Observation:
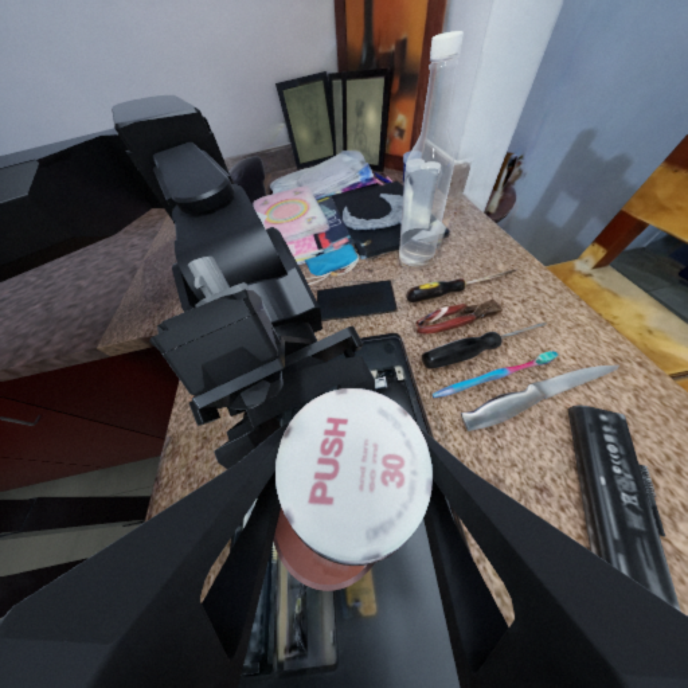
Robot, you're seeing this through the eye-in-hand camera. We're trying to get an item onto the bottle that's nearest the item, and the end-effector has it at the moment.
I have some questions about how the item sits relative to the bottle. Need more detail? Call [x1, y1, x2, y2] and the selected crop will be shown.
[120, 260, 490, 630]
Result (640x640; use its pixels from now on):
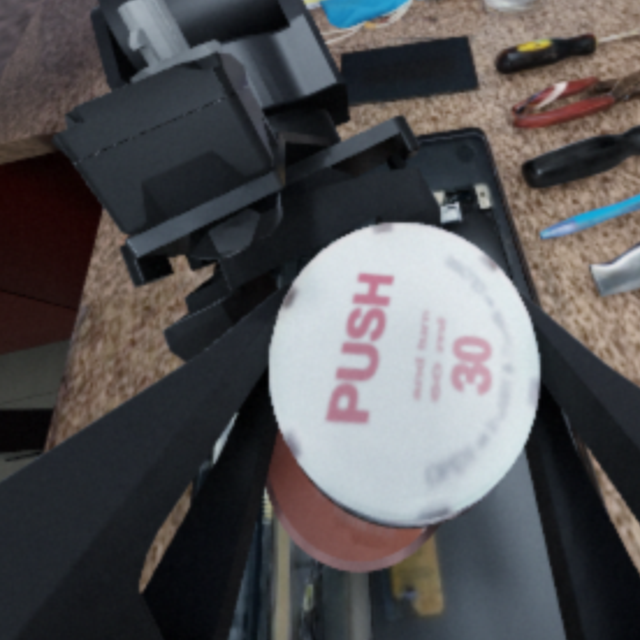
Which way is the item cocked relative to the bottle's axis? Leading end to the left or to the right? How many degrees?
6° left
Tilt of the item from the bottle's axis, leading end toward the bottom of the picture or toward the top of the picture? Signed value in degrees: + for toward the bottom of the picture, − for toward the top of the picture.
8
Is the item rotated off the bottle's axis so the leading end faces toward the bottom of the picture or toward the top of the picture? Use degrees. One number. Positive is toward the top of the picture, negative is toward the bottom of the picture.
-8
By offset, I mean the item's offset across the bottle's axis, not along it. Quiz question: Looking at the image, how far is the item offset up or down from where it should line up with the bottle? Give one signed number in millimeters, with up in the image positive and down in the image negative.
+13.5 mm
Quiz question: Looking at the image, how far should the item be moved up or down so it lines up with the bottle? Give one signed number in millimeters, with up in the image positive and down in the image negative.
-13.5 mm
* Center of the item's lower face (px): [402, 355]
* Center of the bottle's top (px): [360, 423]
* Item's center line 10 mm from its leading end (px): [402, 343]
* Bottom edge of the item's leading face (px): [405, 529]
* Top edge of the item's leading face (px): [399, 242]
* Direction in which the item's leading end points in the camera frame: [0.02, 0.67, 0.74]
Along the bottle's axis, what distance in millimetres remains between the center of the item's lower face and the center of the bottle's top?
Hard to tell from nearly end-on: probably 4 to 16 mm. A look from the side would settle it.
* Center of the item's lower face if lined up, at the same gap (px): [353, 425]
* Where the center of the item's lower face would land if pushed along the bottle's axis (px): [405, 359]
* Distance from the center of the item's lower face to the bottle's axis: 17.6 mm
